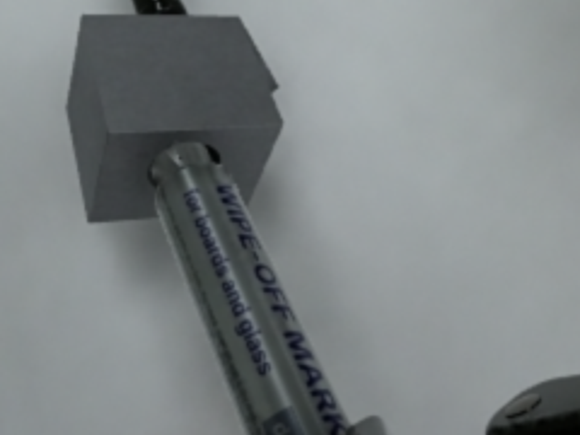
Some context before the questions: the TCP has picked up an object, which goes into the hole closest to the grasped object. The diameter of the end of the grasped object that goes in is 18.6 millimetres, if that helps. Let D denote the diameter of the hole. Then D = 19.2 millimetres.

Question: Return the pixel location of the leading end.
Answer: (172, 144)

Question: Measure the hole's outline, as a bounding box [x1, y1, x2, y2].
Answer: [147, 143, 220, 191]

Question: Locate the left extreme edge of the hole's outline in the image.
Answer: (147, 179)

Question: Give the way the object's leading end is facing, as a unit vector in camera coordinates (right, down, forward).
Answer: [-0.35, -0.67, 0.65]

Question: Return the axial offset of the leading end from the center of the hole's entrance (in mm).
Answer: 1

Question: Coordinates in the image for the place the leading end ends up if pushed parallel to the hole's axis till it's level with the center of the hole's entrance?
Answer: (171, 139)

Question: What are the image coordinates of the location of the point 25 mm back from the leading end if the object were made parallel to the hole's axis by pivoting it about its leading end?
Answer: (197, 230)

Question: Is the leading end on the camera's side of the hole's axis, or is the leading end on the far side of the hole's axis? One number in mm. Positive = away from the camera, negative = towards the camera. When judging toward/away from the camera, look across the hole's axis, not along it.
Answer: -13

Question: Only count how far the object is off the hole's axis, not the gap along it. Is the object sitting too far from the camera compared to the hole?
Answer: No

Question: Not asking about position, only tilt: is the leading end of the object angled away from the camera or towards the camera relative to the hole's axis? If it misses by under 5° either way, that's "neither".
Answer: neither

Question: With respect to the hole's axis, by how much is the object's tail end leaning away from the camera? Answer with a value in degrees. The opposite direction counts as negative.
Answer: -1

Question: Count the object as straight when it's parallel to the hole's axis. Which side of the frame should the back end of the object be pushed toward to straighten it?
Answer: Left

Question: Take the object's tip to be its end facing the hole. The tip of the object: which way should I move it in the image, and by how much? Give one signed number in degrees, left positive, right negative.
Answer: -6°
